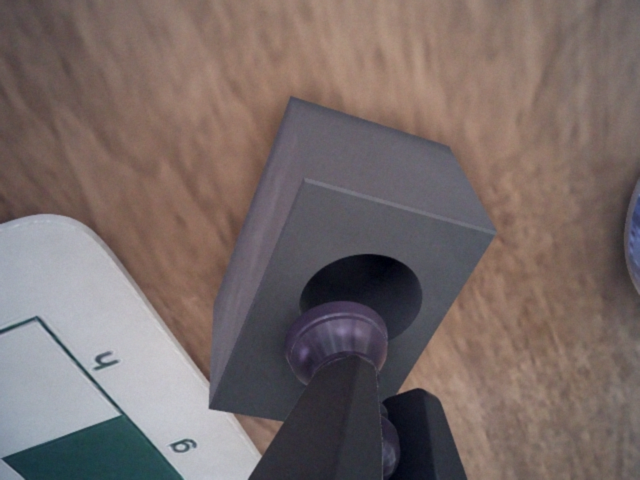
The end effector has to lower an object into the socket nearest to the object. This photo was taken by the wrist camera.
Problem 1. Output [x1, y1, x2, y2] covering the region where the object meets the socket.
[190, 170, 500, 480]
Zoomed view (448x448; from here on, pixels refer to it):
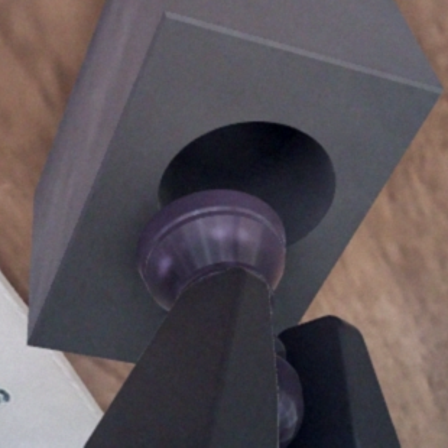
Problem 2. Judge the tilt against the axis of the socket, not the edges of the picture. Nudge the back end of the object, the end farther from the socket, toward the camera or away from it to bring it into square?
Away from it
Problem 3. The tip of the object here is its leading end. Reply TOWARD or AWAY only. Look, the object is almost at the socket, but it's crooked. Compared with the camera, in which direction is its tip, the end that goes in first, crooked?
AWAY
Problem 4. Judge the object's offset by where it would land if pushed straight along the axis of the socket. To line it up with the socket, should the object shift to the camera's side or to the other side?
the camera's side
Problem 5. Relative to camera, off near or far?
Far
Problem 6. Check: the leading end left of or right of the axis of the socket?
Left
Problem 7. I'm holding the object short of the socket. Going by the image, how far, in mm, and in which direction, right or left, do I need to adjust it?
6 mm, right
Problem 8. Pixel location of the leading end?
(210, 247)
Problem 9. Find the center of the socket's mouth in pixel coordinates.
(247, 193)
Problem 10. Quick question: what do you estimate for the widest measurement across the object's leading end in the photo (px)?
151
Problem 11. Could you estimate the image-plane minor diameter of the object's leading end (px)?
111
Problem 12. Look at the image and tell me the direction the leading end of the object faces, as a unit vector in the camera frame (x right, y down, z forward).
[-0.14, -0.54, 0.83]
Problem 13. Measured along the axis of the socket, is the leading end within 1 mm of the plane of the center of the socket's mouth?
Yes
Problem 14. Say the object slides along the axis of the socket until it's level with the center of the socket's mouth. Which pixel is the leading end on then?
(210, 243)
